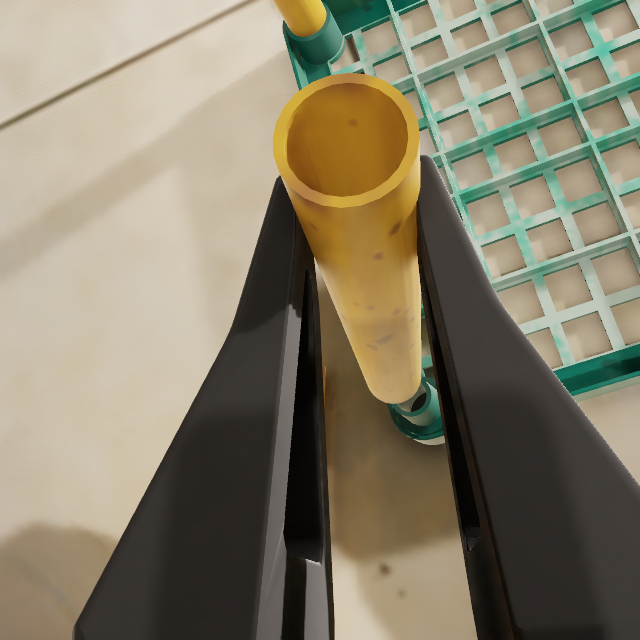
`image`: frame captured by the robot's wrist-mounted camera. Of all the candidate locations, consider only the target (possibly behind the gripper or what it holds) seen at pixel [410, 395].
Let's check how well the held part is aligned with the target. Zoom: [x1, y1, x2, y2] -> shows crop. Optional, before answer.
[310, 310, 480, 480]
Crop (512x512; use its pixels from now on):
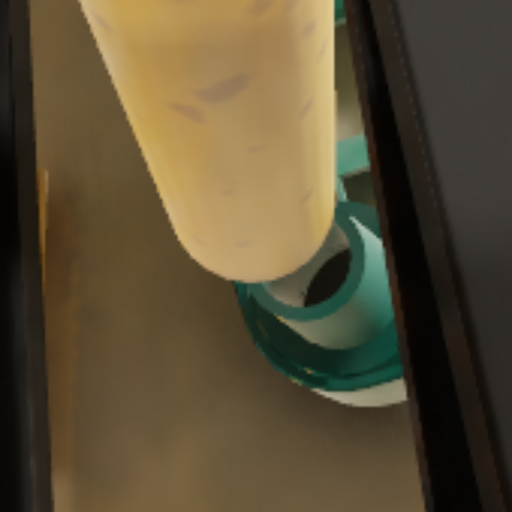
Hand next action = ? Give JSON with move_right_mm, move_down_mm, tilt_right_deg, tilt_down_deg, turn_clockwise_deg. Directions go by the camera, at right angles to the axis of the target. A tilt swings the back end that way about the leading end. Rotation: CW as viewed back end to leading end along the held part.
{"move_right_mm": 2.7, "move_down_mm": 4.6, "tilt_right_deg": -12, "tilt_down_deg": -1, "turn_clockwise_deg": 0}
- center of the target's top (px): (303,258)
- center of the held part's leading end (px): (251,200)
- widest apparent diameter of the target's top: 126 px
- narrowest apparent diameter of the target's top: 121 px
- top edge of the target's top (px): (301,196)
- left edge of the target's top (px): (241,262)
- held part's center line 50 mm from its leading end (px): (233,109)
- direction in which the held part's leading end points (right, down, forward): [0.13, 0.25, 0.96]
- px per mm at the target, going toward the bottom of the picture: 8.0
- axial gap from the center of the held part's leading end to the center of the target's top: 0.0151 m
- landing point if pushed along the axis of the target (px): (280,223)
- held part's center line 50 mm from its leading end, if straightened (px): (130,102)
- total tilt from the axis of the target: 12 degrees
